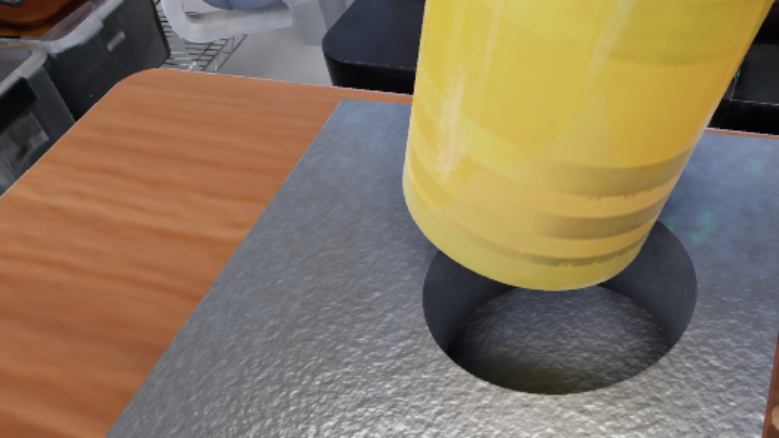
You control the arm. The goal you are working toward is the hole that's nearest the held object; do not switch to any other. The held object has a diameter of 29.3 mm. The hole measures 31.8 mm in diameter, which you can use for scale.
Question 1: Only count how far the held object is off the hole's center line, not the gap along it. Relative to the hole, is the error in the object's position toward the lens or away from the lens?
Away from the lens
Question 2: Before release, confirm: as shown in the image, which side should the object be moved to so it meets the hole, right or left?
Right
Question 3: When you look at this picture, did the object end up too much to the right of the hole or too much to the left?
left
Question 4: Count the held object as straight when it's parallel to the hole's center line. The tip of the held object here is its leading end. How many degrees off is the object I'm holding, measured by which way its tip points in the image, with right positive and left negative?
-18°
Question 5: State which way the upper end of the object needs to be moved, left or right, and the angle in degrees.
Left, 18 degrees
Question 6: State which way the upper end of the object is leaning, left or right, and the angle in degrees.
Right, 18 degrees
